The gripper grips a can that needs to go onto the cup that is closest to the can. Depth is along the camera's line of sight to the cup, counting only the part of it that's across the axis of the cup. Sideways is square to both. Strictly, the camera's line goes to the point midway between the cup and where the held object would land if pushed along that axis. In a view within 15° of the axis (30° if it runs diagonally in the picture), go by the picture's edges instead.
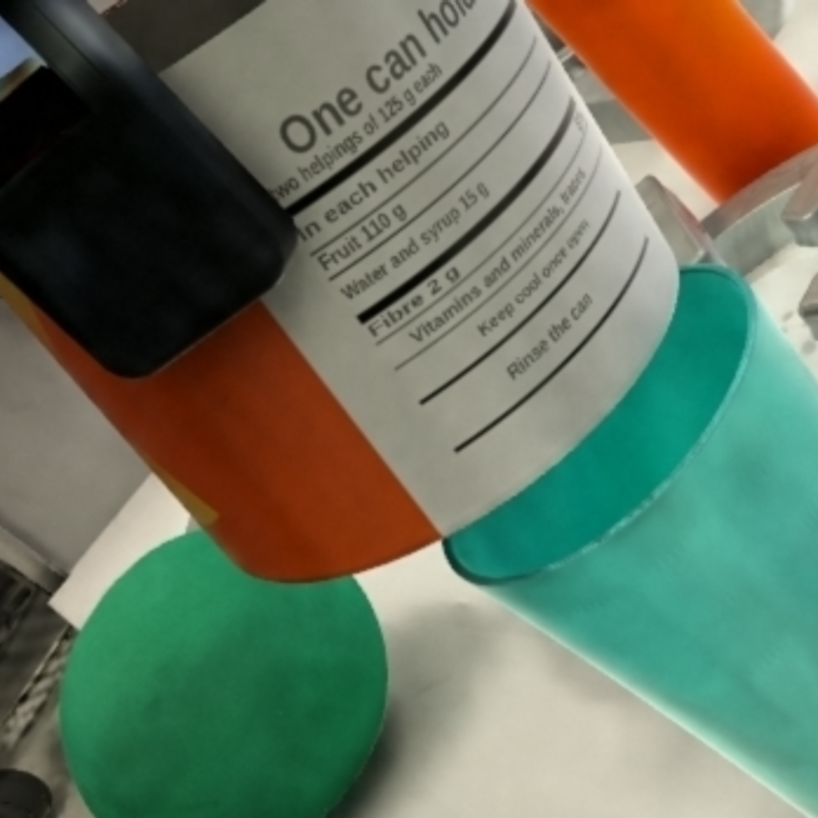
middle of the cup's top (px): (589, 415)
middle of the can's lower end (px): (449, 396)
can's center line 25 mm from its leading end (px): (333, 233)
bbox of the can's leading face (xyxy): [227, 233, 683, 589]
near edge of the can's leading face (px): (535, 487)
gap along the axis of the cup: 10 mm
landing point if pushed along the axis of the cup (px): (502, 444)
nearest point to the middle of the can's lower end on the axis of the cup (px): (536, 363)

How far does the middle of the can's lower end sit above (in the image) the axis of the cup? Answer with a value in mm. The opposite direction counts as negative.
-10

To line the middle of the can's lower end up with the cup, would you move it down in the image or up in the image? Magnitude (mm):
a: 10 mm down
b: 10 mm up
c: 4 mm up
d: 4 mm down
b

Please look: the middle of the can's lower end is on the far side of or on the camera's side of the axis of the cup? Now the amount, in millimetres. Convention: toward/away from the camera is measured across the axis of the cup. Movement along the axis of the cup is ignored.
12 mm to the far side

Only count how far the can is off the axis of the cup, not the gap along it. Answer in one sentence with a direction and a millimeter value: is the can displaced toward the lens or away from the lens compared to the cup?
It is displaced 12 mm away from the lens.

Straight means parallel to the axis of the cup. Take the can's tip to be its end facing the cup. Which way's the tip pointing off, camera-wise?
Away from the camera.
